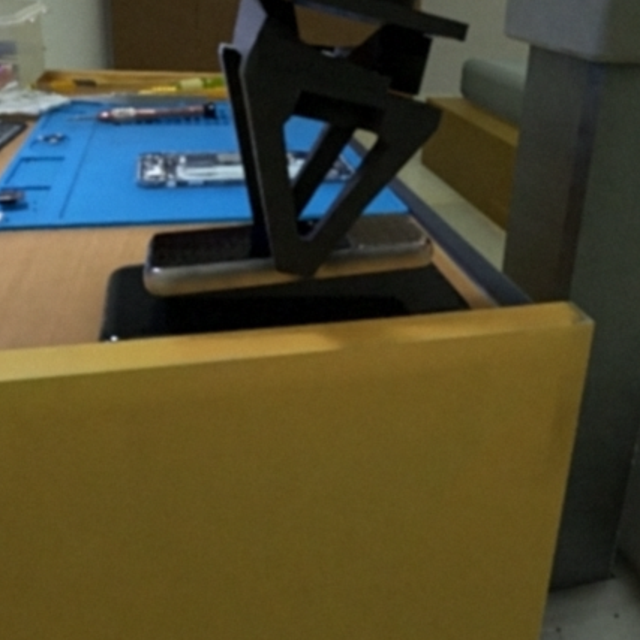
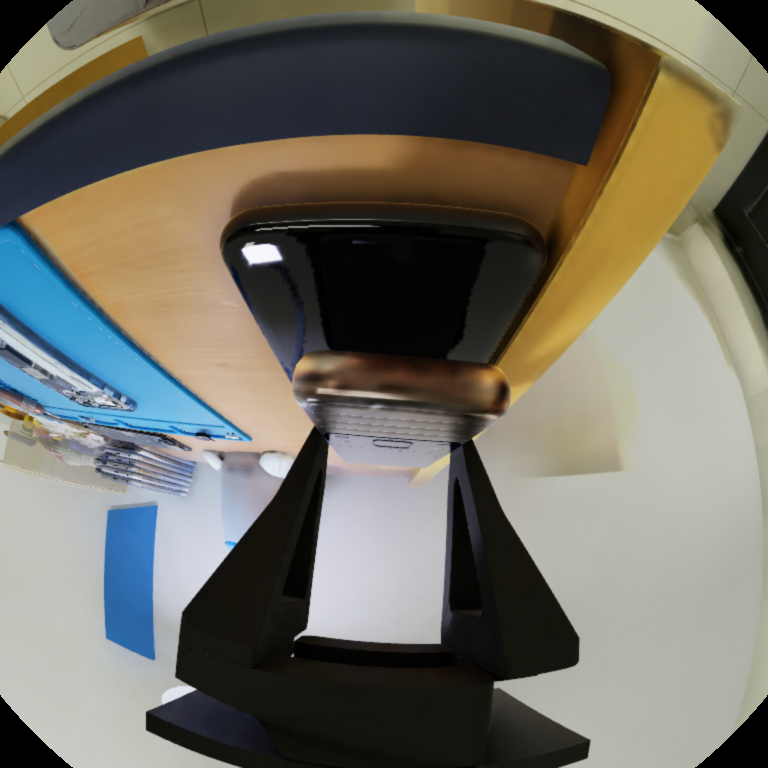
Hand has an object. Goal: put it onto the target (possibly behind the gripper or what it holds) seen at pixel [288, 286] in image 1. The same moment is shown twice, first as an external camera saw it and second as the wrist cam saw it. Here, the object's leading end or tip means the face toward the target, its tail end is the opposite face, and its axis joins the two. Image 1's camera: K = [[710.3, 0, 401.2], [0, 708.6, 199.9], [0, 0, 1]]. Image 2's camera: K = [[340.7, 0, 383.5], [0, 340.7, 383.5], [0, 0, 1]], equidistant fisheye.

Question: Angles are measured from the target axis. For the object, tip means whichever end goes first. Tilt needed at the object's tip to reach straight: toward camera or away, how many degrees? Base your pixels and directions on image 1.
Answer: Away, 2°
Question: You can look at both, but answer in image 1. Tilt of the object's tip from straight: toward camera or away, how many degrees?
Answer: Toward, 2°
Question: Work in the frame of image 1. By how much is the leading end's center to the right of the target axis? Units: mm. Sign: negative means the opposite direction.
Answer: 1
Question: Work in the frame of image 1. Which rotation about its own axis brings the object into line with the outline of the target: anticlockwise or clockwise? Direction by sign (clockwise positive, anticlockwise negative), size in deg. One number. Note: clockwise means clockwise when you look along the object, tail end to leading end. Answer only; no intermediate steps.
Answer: -1
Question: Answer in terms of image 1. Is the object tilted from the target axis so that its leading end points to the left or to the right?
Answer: Right
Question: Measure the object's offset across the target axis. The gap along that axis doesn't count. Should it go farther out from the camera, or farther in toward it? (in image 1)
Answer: Farther out from the camera, 4 mm.
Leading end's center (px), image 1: [291, 262]
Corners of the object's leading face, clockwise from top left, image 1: [152, 257], [404, 232], [435, 267], [148, 300]
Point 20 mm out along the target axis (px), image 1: [289, 241]
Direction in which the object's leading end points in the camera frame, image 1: [0.00, 0.96, 0.29]
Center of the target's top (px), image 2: [380, 382]
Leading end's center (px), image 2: [392, 417]
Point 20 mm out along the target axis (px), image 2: [378, 437]
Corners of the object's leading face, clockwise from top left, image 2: [296, 342], [513, 360], [429, 446], [343, 439]
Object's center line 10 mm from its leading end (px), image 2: [390, 446]
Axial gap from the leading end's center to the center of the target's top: 13 mm
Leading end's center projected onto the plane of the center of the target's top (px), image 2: [393, 382]
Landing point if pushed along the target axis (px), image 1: [290, 291]
